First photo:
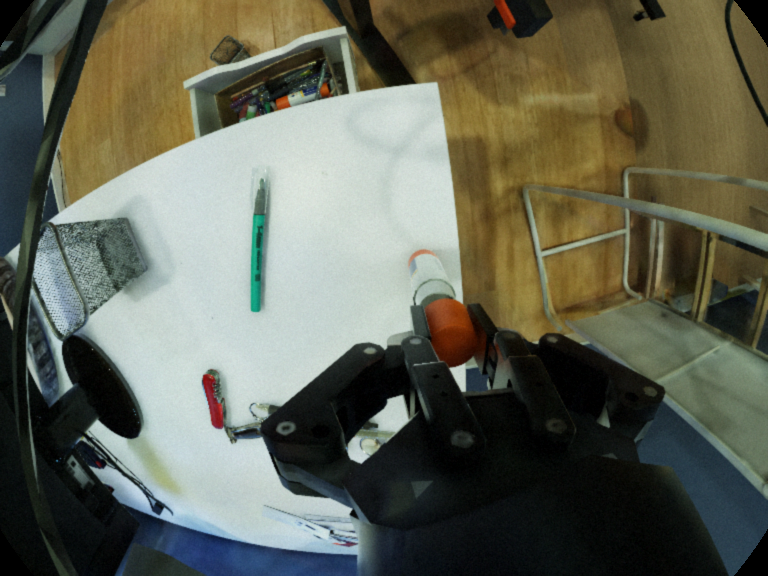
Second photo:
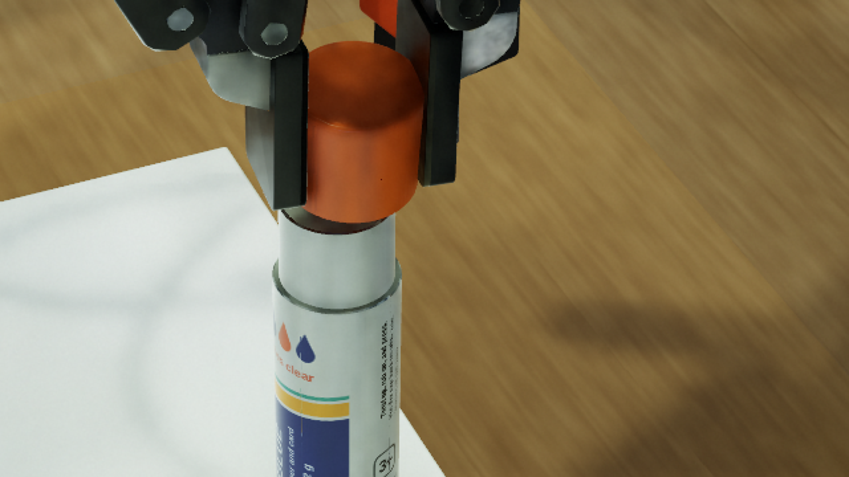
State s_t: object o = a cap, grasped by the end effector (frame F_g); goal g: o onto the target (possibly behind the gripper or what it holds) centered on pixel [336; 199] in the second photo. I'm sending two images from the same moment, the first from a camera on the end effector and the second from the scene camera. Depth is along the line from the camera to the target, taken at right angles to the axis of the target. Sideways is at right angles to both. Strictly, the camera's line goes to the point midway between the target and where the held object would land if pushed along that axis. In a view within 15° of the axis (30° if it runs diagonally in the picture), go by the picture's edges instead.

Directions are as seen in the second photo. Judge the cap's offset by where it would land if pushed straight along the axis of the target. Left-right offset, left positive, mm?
-2.7 mm
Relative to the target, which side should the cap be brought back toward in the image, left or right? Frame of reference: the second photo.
Left
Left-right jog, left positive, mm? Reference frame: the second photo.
2.7 mm
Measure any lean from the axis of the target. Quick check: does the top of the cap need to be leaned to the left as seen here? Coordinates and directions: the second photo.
Yes.
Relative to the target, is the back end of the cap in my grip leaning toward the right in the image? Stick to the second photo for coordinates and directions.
Yes
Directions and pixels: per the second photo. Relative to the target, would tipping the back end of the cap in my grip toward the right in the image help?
No
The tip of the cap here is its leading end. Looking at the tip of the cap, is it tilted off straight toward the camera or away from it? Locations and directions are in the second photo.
Away
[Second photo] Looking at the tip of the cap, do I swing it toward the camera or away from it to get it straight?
Toward
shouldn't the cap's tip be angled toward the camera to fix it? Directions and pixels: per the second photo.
yes
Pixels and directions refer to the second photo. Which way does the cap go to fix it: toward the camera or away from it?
Away from the camera, 1.1 mm.
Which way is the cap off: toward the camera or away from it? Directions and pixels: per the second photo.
Toward the camera, 1.1 mm.
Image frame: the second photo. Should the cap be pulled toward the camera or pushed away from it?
pushed
